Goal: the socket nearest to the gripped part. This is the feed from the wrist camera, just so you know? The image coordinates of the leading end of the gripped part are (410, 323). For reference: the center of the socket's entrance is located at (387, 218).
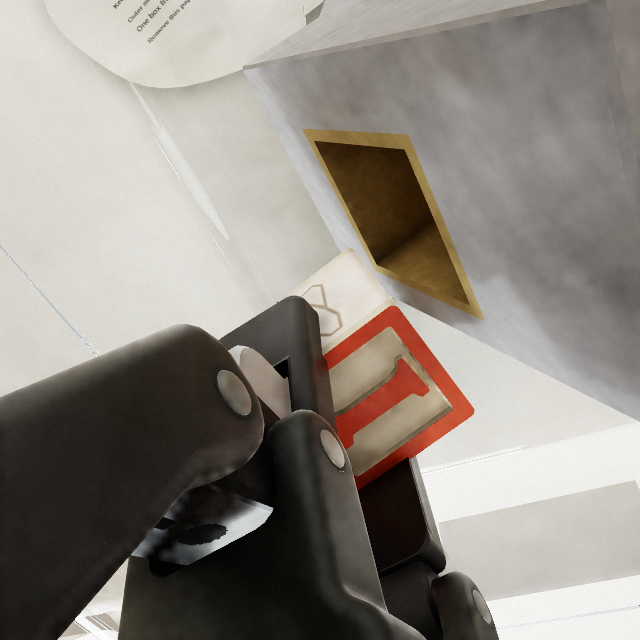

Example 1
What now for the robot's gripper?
Tilt the gripped part's rear end 17° toward the viewer, pivoting on its leading end. Roll it 4° clockwise, as seen from its rear end. Shift the gripped part 18.7 mm toward the top of the picture and 7.0 mm toward the viewer. Then slide it straight in.
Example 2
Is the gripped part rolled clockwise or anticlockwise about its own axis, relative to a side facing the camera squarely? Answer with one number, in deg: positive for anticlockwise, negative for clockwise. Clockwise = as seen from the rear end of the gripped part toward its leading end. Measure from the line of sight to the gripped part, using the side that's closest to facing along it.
-32
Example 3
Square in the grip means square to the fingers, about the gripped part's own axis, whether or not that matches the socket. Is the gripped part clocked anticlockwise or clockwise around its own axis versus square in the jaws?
Anticlockwise
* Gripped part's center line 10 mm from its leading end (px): (369, 353)
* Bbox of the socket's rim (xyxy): [313, 140, 470, 305]
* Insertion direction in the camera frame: [0.78, -0.60, 0.18]
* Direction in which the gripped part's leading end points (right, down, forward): [0.79, -0.60, -0.11]
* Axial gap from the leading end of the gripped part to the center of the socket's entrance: 7.0 mm
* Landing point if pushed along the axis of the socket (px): (436, 302)
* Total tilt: 17°
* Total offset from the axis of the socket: 20.0 mm
